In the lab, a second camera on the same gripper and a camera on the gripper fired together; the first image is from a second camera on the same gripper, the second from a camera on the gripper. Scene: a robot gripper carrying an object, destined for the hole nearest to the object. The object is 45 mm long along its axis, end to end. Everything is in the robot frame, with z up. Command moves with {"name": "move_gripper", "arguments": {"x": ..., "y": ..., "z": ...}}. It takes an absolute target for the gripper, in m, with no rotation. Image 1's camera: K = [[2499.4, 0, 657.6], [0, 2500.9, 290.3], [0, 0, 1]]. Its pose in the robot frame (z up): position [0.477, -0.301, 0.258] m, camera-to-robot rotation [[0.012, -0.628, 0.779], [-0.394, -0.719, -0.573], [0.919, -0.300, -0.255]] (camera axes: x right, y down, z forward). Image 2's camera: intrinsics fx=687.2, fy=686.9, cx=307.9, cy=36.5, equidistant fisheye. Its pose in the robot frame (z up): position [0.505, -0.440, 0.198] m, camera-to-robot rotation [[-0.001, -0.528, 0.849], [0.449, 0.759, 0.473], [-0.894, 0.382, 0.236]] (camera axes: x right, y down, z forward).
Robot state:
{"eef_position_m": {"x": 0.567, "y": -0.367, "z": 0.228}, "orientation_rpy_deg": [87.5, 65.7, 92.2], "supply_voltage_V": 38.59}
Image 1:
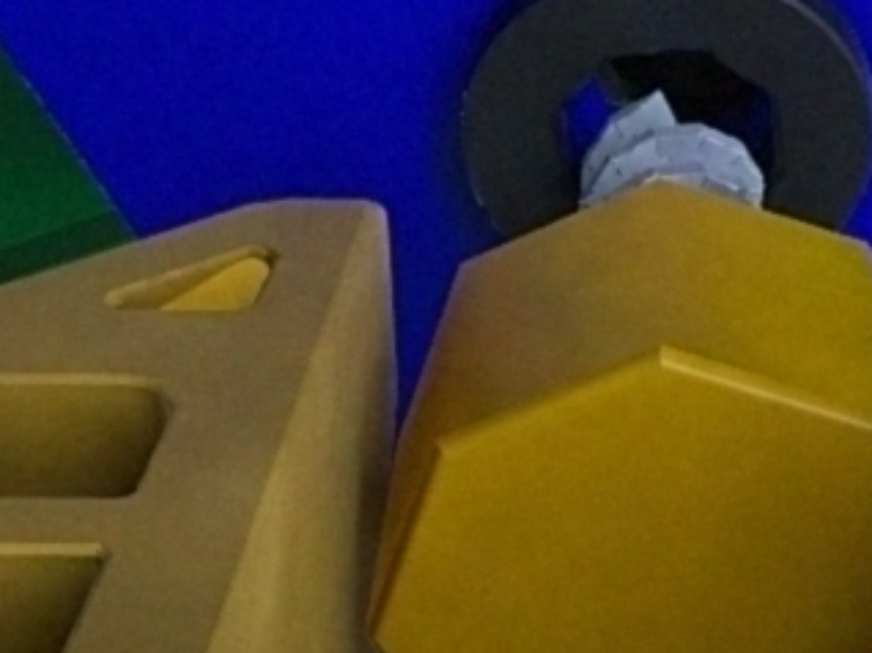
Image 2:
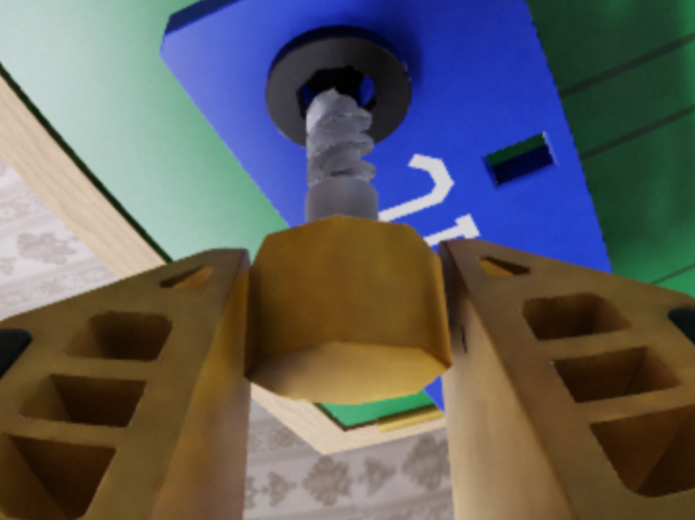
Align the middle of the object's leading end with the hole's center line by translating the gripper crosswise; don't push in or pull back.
{"name": "move_gripper", "arguments": {"x": 0.567, "y": -0.367, "z": 0.228}}
